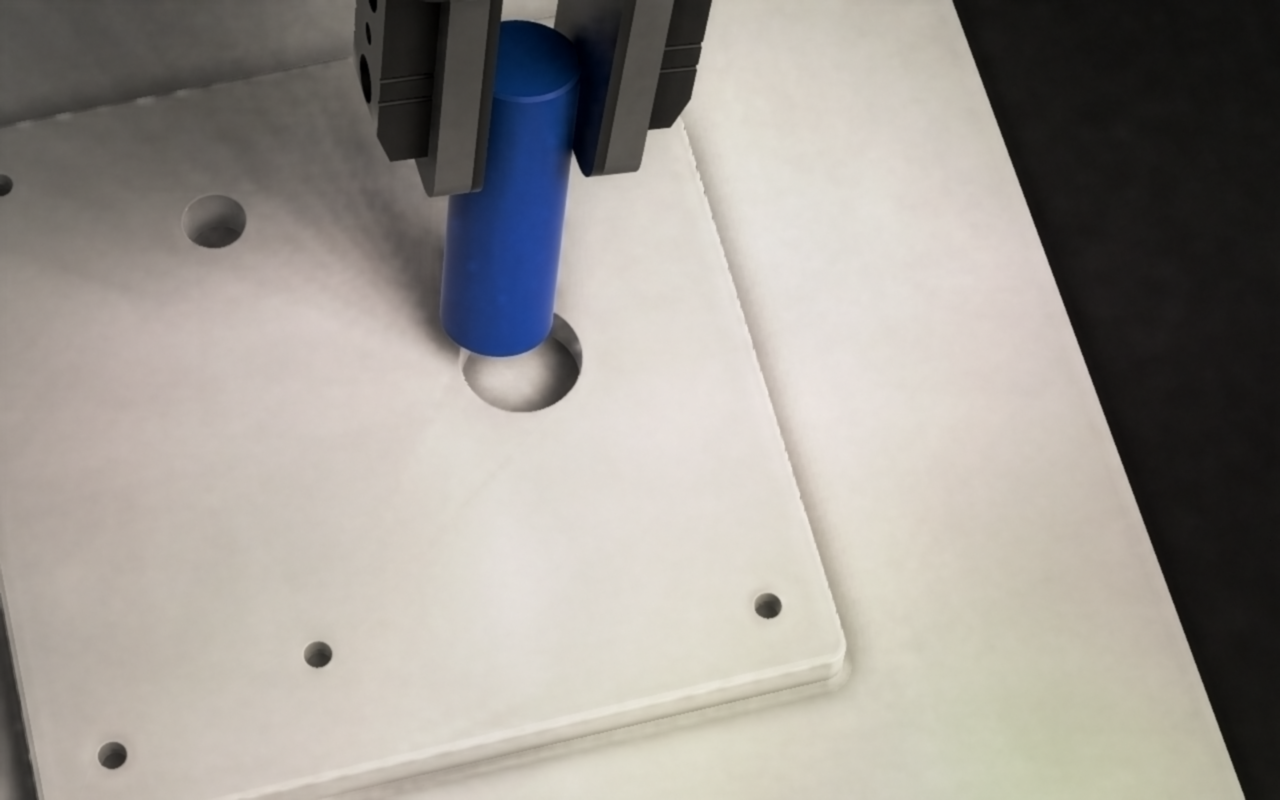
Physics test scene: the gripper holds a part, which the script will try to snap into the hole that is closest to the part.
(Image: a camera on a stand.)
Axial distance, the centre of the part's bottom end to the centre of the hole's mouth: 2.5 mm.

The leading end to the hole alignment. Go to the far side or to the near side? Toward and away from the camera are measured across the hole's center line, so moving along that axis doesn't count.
near side
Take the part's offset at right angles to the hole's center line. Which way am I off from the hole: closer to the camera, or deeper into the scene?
Deeper into the scene.
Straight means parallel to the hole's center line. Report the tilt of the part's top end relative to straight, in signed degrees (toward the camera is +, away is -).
-15°
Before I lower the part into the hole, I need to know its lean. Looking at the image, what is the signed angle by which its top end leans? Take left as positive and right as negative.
-4°
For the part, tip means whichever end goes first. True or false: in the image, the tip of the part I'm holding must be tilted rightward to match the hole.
True
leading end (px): (496, 318)
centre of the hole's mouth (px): (520, 357)
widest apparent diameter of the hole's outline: 121 px
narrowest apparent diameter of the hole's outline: 107 px
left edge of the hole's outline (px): (459, 357)
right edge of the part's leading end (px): (552, 320)
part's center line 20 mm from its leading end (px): (505, 217)
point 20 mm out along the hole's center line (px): (521, 289)
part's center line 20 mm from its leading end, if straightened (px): (495, 248)
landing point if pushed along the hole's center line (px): (496, 326)
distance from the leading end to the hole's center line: 6 mm
